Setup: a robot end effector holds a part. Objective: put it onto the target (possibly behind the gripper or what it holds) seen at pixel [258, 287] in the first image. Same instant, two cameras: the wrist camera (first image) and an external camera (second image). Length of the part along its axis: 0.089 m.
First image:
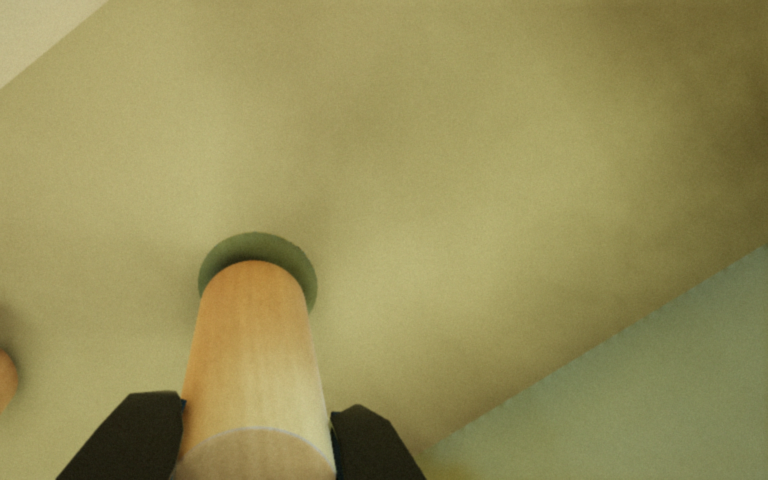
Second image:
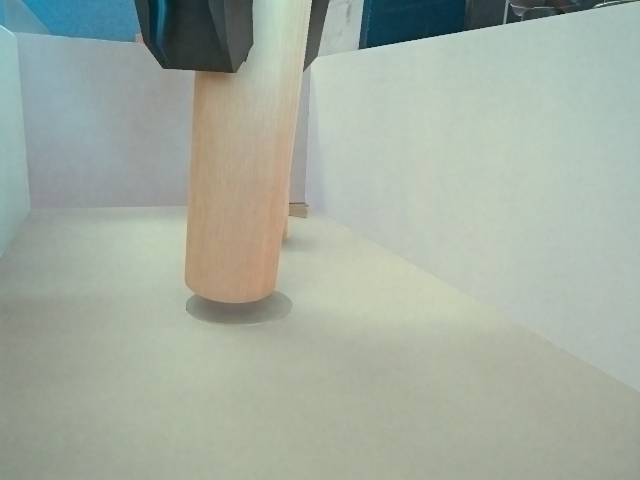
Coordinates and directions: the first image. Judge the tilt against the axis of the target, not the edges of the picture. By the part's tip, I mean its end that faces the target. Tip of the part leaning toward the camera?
No

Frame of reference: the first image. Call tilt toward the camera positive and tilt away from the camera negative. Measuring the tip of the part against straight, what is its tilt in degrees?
-9°

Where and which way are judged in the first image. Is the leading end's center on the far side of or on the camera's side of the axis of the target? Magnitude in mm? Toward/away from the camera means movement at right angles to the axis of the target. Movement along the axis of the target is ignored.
4 mm to the far side

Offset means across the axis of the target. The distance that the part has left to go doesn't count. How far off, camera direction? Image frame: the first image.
4 mm too far from the camera.

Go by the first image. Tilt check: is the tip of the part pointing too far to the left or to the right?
left
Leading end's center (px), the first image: (253, 309)
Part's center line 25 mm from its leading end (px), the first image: (253, 346)
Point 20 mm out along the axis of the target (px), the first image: (249, 322)
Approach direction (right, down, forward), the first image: [-0.05, -0.39, 0.92]
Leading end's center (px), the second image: (230, 281)
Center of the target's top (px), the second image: (239, 302)
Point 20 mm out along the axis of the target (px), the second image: (240, 242)
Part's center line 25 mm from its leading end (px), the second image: (237, 208)
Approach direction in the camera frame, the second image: [-0.05, 0.97, 0.25]
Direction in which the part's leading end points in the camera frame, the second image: [-0.14, 0.91, 0.38]
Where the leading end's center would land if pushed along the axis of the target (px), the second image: (230, 300)
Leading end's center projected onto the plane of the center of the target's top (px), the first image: (256, 298)
